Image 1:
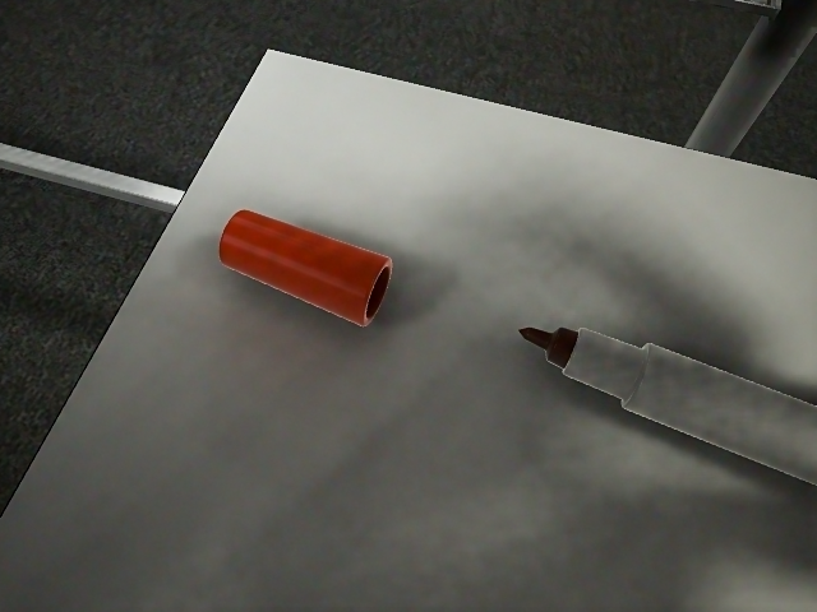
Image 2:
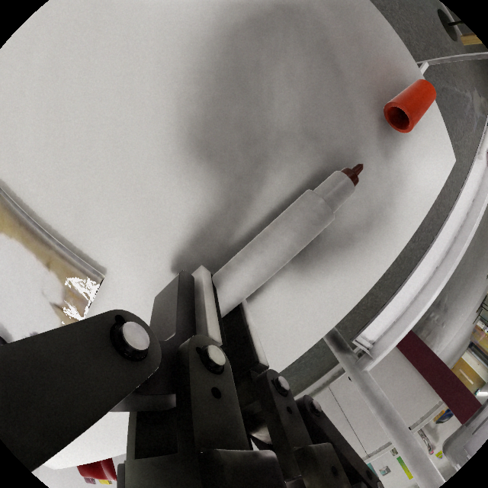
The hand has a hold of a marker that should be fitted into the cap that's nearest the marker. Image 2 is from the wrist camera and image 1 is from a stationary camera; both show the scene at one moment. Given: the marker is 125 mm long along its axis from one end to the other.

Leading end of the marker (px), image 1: (518, 329)
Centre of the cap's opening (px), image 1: (378, 292)
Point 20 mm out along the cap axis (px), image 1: (462, 325)
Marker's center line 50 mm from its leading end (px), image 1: (748, 419)
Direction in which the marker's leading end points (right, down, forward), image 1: [-0.92, -0.36, 0.16]
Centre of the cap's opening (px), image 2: (397, 118)
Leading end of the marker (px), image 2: (363, 163)
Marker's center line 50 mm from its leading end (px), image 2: (274, 246)
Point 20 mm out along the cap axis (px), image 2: (375, 140)
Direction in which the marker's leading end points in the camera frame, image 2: [0.73, -0.67, -0.12]
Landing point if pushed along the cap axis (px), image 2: (399, 126)
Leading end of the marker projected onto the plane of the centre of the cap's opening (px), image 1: (386, 279)

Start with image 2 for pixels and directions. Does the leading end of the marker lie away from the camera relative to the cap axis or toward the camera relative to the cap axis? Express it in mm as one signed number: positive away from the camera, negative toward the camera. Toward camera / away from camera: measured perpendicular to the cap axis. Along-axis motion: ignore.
3.1

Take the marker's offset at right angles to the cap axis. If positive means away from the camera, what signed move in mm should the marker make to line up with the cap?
-3.1 mm

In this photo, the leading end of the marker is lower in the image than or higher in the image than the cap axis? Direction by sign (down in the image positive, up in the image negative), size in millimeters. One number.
3.2

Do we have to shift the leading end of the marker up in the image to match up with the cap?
Yes

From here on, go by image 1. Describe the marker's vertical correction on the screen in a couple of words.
Move it down

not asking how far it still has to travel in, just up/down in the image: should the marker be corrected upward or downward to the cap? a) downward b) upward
a
